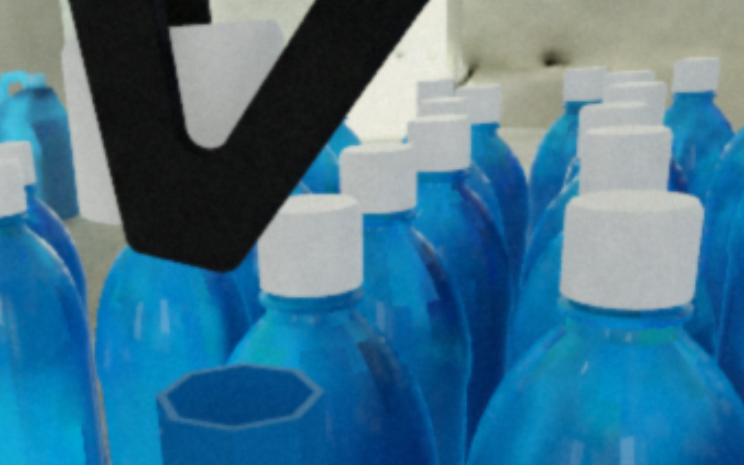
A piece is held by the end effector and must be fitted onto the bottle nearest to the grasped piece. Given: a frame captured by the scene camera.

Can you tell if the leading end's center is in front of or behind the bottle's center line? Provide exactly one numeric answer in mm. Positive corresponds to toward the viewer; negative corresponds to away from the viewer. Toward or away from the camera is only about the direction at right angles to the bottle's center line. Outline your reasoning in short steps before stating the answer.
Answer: Leading end at [183, 202], bottle at [238, 393]
Gap along the axis ≈ 28.6 mm
Pushed straight on, it lands at [198, 381]
Its miss has a component of 14.5 px away from the viewer
Scale that way ≈ 2.53 px/mm
Offset = 14.5 / 2.53 = 5.7 mm
So: -5.7

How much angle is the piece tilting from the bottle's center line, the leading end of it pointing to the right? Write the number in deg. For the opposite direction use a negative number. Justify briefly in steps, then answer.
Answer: Leading end at [183, 202]
20 mm back along its center line: [173, 59]
If it were straight, that would be at [171, 59]
The difference has a component of 1.5 px to the right
At about 7.19 px/mm, that's 1.5 / 7.19 = 0.2 mm
Its top leans asin(0.2 / 20) = 1° that way, so its leading end points to the left
So: -1

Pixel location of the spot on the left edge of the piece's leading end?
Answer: [80, 210]

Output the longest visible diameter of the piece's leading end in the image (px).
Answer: 211 px

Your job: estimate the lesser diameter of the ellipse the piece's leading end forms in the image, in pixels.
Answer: 40 px

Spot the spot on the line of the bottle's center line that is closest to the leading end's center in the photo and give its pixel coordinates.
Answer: [226, 206]
